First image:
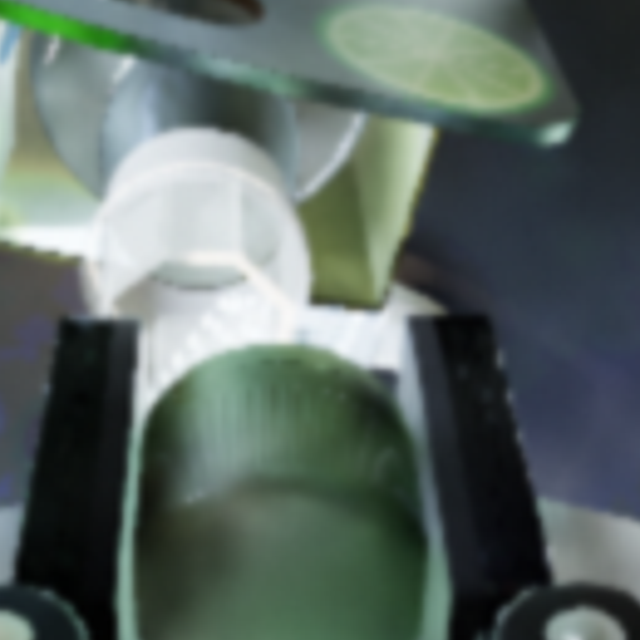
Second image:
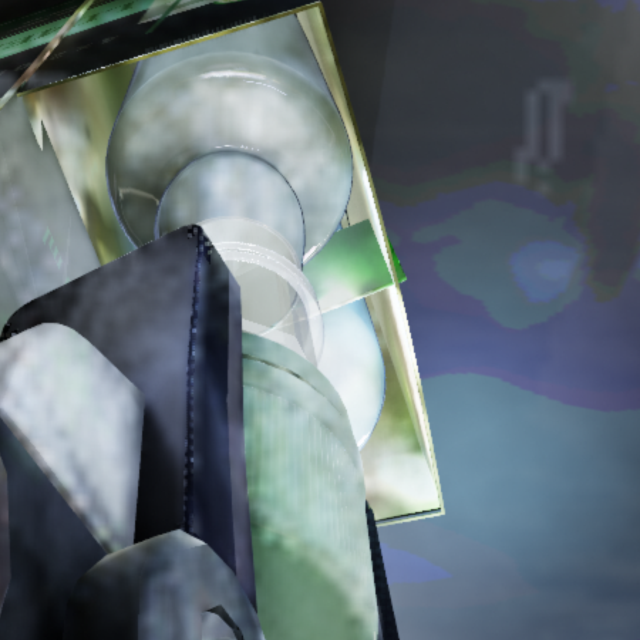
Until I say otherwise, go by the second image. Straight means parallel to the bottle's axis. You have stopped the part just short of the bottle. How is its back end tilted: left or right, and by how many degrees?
Left, 3°

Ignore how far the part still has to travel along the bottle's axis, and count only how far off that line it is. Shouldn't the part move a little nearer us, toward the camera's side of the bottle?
No

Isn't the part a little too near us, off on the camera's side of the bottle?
Yes

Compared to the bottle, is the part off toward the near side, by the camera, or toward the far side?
Toward the near side, 7.9 mm.

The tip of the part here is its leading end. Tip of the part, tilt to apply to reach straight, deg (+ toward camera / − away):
-2°

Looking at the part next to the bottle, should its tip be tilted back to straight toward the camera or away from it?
Its tip should be tilted back away from the camera.

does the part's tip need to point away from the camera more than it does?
yes

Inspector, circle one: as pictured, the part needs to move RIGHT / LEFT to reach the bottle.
Right

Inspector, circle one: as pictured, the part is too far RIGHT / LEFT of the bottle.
Left
